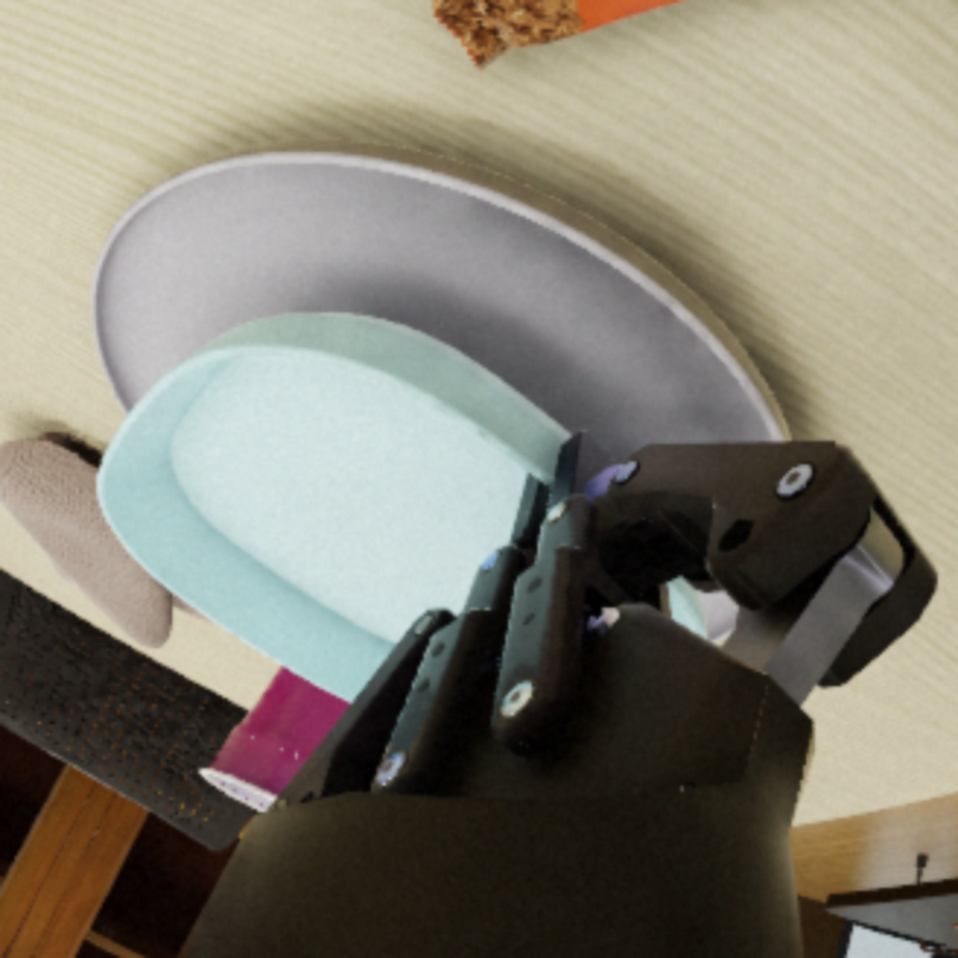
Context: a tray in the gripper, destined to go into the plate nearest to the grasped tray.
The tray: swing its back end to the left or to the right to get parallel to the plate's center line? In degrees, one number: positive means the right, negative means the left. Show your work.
Leading end at (405, 520)
30 mm back along its center line: (373, 595)
If it were straight, that would be at (369, 596)
The difference has a component of 3.3 px to the right
At about 3.19 px/mm, that's 3.3 / 3.19 = 1.0 mm
Its back end leans asin(1.0 / 30) = 2° that way, so its leading end points to the left
Final answer: -2
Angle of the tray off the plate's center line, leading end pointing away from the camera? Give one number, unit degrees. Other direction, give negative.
5
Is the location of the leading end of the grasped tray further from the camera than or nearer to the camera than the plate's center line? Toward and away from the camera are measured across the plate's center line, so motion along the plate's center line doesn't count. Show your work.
Leading end at (405, 520), plate at (410, 484)
Gap along the axis ≈ 16.6 mm
Pushed straight in, it lands at (423, 481)
Its miss has a component of 8.0 px nearer to the camera
Scale that way ≈ 1.46 px/mm
Offset = 8.0 / 1.46 = 5.5 mm
Final answer: nearer
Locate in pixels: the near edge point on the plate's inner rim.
(533, 219)
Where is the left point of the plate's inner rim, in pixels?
(96, 330)
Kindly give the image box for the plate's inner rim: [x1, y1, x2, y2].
[94, 164, 792, 663]
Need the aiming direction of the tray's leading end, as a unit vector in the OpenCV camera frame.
[0.32, -0.71, 0.62]
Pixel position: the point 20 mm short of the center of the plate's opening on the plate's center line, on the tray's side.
(387, 530)
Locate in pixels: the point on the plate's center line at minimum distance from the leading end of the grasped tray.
(391, 522)
